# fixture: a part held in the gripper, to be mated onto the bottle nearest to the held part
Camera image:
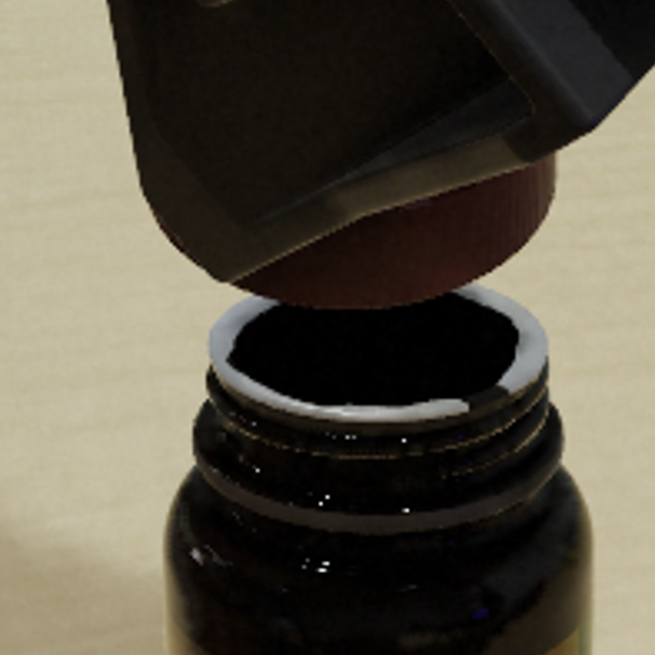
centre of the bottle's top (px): (377, 339)
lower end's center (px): (351, 172)
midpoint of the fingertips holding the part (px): (296, 118)
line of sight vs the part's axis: 49.8 degrees
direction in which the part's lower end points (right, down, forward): [-0.03, 0.71, 0.70]
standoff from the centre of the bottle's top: 27.3 mm
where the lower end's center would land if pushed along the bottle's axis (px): (352, 419)
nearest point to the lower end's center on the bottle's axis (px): (376, 100)

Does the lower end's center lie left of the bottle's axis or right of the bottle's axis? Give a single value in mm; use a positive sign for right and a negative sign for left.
-2.6

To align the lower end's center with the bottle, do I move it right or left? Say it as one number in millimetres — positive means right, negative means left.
+2.6

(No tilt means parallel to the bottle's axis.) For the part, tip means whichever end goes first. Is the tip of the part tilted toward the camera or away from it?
away

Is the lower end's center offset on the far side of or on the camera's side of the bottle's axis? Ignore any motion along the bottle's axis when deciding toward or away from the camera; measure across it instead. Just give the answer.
camera's side

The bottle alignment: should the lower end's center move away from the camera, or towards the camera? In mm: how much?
18.6 mm away
